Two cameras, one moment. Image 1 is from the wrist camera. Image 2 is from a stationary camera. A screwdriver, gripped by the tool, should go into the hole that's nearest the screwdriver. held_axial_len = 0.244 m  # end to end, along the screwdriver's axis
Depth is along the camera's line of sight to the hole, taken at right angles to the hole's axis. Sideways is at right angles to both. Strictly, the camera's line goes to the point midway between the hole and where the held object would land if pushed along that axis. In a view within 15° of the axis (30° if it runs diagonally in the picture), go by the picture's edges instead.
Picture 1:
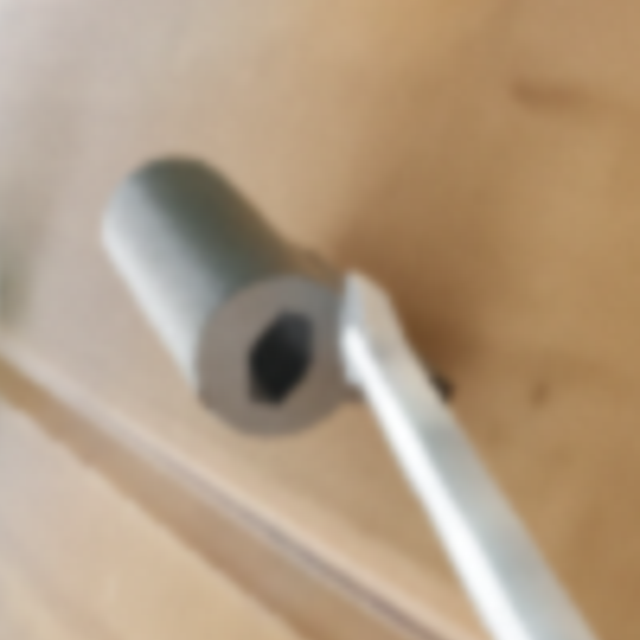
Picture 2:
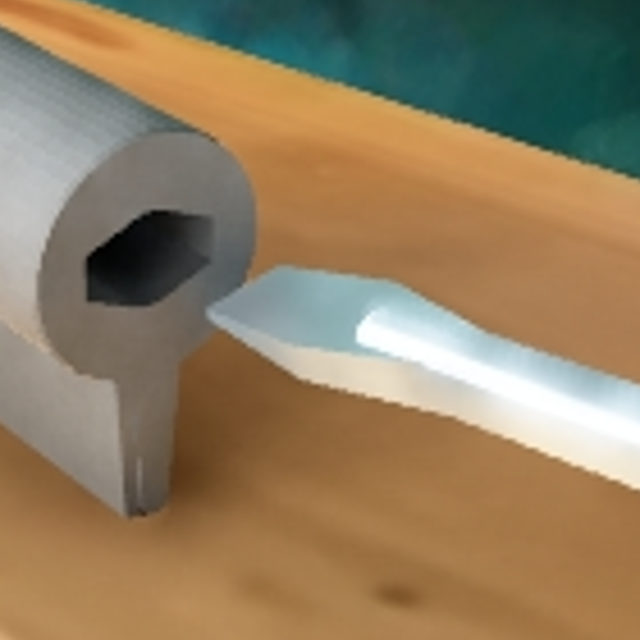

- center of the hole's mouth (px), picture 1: (280, 358)
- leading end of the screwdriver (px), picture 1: (347, 303)
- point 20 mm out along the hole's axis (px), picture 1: (333, 425)
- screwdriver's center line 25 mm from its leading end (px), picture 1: (387, 371)
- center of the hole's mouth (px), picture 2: (149, 259)
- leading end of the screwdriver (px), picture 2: (244, 292)
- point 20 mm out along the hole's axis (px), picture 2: (327, 367)
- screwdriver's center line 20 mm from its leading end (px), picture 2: (424, 358)
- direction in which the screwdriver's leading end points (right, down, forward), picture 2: [-0.44, -0.22, 0.87]
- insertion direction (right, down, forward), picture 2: [-0.47, -0.36, 0.81]
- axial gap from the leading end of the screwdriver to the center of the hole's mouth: 0.3 mm
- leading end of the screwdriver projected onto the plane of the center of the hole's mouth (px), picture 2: (242, 291)
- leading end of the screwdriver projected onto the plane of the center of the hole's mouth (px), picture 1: (346, 302)
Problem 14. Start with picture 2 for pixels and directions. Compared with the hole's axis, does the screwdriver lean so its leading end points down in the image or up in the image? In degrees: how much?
7° down
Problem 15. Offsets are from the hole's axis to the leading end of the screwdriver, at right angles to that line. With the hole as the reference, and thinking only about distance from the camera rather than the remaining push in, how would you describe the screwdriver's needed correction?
Closer to the camera
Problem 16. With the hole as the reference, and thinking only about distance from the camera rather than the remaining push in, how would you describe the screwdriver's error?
Further from the camera than the target
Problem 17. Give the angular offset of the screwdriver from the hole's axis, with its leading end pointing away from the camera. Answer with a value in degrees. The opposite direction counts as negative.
6
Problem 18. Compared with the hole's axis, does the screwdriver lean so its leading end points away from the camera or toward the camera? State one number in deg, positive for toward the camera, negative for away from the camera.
-6
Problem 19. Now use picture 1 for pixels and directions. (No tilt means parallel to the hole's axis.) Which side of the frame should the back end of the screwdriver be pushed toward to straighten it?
Right
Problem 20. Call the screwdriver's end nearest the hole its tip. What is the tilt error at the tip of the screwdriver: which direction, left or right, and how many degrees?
Right, 9°
